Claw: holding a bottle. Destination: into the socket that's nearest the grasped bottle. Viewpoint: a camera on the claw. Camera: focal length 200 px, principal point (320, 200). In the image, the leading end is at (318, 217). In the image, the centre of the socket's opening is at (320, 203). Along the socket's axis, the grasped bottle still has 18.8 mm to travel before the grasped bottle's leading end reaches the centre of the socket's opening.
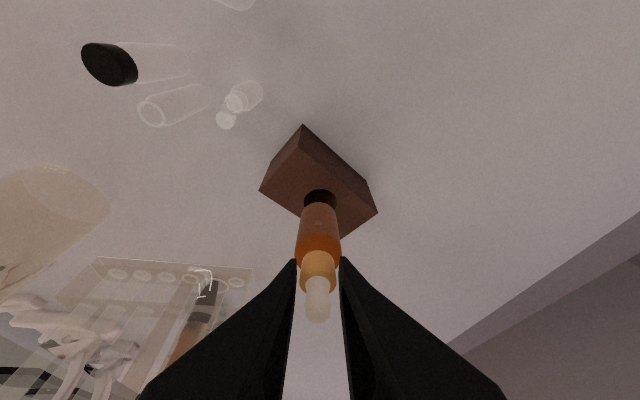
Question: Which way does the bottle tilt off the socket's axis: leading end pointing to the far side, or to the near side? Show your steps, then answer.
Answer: If it were straight, the bottle would be seen about 42° from end-on
It's seen about 28° from end-on
Its tail end leans 42 - 28 = 14° to the near side, so its leading end points to the far side
Answer: far side
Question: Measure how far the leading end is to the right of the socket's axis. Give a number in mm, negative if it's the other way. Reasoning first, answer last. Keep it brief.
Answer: Leading end at (318, 217), socket at (320, 203)
Gap along the axis ≈ 18.8 mm
Pushed straight in, it lands at (318, 202)
Its miss has a component of 2.0 px left
Scale that way ≈ 1.16 px/mm
Offset = 2.0 / 1.16 = 1.7 mm
Answer: -1.7
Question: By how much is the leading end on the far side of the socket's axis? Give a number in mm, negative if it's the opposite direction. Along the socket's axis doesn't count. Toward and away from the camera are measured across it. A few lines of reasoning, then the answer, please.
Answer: Leading end at (318, 217), socket at (320, 203)
Gap along the axis ≈ 18.8 mm
Pushed straight in, it lands at (318, 202)
Its miss has a component of 0.2 px to the near side
Scale that way ≈ 0.92 px/mm
Offset = 0.2 / 0.92 = 0.2 mm
Answer: -0.2
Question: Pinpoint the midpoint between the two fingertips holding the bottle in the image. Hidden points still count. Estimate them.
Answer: (317, 266)
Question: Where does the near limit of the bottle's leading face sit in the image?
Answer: (318, 201)
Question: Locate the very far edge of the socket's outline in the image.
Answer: (320, 215)
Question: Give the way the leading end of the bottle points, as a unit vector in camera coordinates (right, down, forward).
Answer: [0.00, -0.40, 0.92]
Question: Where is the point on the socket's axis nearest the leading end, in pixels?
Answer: (320, 217)
